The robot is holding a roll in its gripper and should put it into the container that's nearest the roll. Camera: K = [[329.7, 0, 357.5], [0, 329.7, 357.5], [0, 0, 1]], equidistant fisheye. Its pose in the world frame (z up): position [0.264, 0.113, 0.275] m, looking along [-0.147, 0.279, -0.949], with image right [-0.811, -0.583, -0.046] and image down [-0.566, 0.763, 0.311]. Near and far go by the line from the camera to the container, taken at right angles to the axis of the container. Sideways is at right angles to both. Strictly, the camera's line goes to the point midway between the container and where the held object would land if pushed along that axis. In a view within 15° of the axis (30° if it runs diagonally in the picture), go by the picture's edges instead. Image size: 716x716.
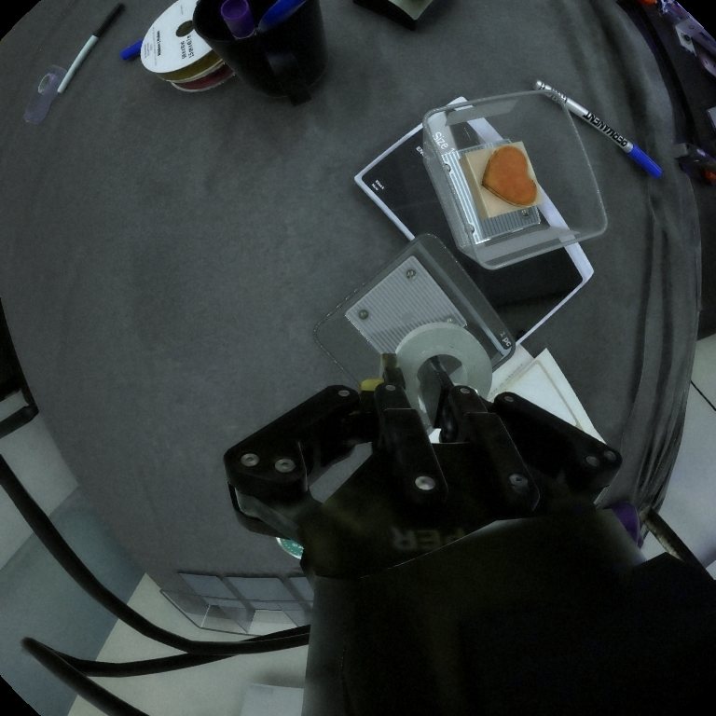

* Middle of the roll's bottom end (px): [439, 368]
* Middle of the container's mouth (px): [419, 341]
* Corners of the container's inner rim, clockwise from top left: [310, 333], [429, 230], [517, 349], [406, 435]
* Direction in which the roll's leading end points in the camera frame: [0.15, -0.27, 0.95]
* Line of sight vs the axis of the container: 17°
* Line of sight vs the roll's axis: 18°
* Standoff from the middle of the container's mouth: 21.3 mm
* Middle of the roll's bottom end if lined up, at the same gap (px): [424, 351]
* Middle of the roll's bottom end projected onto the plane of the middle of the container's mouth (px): [432, 357]

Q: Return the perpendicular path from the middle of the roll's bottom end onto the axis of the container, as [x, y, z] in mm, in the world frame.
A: [13.7, -2.9, 0.0]

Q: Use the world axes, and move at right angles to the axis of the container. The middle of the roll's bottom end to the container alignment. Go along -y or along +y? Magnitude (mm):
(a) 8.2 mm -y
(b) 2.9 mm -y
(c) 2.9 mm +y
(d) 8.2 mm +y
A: b

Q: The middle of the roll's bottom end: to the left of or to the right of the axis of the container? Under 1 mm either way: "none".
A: Right

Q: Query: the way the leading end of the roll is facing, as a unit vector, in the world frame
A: [-0.11, -0.03, -0.99]

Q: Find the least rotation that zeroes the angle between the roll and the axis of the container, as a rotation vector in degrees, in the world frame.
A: [2, -6, 0]

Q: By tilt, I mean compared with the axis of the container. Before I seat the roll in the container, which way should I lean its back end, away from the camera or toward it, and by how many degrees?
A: Away from the camera, by 5 degrees.

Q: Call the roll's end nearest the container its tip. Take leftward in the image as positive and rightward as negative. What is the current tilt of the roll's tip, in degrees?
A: -4°

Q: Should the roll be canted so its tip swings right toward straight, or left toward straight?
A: Left

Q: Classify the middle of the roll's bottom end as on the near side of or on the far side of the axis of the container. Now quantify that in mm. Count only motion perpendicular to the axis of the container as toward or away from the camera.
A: Far side, 13.6 mm

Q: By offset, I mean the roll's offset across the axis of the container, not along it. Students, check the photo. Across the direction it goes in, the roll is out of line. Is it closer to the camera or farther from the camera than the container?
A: Farther
